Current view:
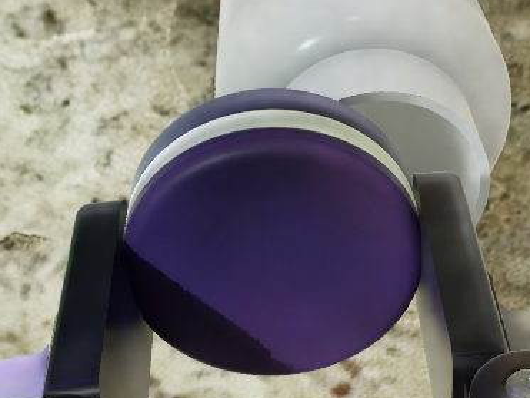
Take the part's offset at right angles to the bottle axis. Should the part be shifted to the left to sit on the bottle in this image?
No
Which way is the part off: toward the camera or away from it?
Toward the camera, 3.6 mm.
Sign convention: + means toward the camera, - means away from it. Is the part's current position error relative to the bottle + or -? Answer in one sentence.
The error is +.
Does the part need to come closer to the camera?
No.
